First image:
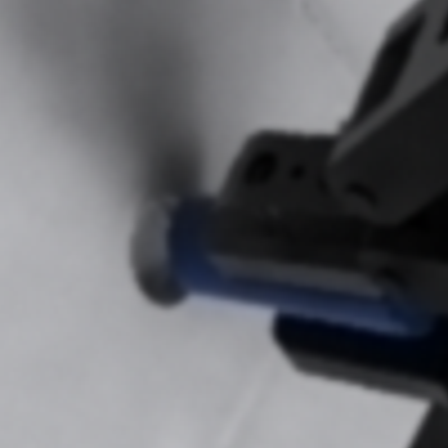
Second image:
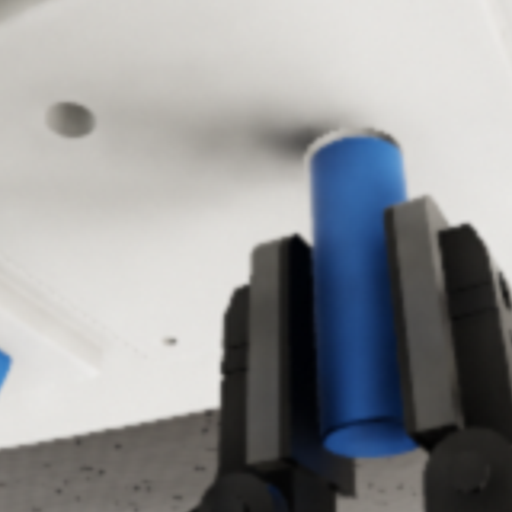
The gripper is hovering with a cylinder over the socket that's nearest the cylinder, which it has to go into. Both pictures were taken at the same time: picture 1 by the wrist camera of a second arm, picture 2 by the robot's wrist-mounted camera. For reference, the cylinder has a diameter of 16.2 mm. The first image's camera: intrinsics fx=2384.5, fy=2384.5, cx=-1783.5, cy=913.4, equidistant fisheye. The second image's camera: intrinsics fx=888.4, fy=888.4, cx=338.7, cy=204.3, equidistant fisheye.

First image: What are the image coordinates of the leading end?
(198, 243)

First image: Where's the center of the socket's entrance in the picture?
(167, 251)

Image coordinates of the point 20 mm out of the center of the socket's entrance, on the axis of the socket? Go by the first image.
(251, 264)

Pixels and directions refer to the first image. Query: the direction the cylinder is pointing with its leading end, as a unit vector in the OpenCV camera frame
[0.03, -0.32, 0.95]

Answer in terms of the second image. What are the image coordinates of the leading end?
(356, 164)

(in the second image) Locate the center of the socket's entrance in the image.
(353, 160)

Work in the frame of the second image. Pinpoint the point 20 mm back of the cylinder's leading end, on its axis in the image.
(364, 265)

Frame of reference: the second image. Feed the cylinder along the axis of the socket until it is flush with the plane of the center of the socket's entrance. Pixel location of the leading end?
(354, 145)

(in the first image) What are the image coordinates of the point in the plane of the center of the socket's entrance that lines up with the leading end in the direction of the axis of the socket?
(181, 241)

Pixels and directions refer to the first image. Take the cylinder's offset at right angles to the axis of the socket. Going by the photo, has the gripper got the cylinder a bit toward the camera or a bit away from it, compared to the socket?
A bit away from the camera, 3 mm.

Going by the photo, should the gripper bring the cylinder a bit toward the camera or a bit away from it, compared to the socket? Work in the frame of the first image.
A bit toward the camera, 3 mm.

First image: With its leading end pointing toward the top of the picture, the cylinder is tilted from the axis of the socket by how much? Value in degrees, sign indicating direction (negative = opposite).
0

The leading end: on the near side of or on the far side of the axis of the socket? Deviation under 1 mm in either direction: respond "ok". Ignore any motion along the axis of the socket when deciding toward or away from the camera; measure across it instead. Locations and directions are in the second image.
Near side
